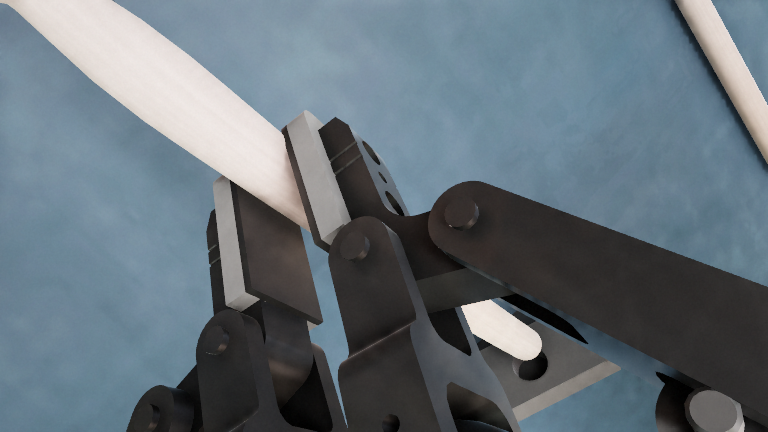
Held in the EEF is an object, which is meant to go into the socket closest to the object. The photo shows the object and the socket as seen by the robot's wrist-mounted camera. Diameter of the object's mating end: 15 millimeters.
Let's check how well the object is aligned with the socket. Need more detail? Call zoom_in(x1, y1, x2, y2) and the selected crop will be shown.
zoom_in(470, 270, 610, 410)
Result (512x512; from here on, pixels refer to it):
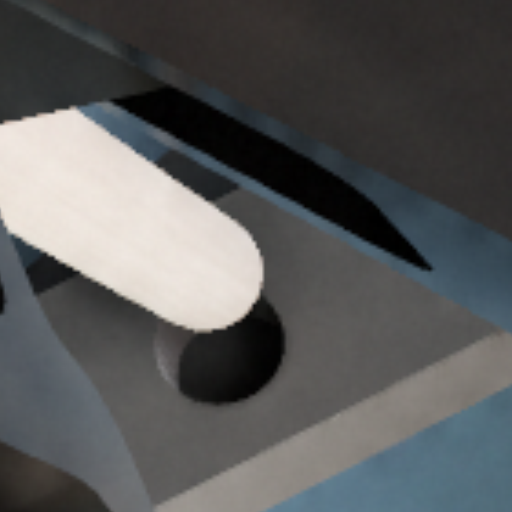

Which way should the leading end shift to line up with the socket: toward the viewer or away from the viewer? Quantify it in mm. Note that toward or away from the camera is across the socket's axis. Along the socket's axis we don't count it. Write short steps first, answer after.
Leading end at (211, 276), socket at (218, 341)
Gap along the axis ≈ 2.5 mm
Pushed straight in, it lands at (215, 283)
Its miss has a component of 51.9 px away from the viewer
Scale that way ≈ 7.69 px/mm
Offset = 51.9 / 7.69 = 6.7 mm
Answer: toward, 6.7 mm

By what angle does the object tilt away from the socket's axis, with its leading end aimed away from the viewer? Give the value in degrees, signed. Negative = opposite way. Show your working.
Leading end at (211, 276)
50 mm back along its center line: (53, 163)
If it were straight, that would be at (101, 91)
The difference has a component of 34.0 px toward the viewer
At about 8.21 px/mm, that's 34.0 / 8.21 = 4.1 mm
Its tail end leans asin(4.1 / 50) = 5° that way, so its leading end points away from the viewer
Answer: +5
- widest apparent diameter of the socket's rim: 130 px
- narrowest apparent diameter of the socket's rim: 122 px
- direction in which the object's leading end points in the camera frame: [0.54, 0.42, 0.73]
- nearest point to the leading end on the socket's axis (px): (214, 334)
